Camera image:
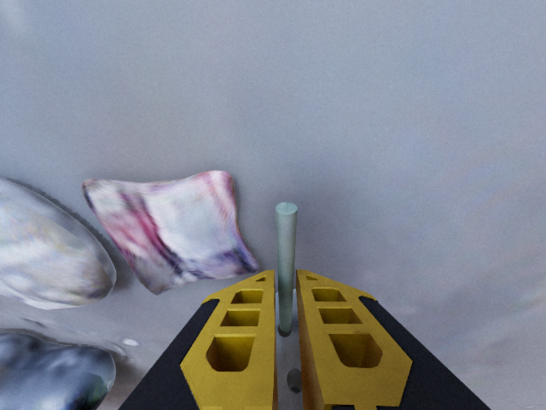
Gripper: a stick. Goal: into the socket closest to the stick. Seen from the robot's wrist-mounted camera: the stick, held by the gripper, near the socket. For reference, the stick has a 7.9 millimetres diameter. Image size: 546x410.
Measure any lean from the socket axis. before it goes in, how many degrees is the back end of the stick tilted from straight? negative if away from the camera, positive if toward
+4°
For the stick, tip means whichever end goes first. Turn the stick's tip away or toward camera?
toward
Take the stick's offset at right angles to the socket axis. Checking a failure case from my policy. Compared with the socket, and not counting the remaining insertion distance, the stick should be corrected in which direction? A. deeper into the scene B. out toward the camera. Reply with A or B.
B
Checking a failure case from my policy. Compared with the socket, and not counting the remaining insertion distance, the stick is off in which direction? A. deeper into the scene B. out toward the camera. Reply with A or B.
A
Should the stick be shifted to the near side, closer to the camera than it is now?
Yes
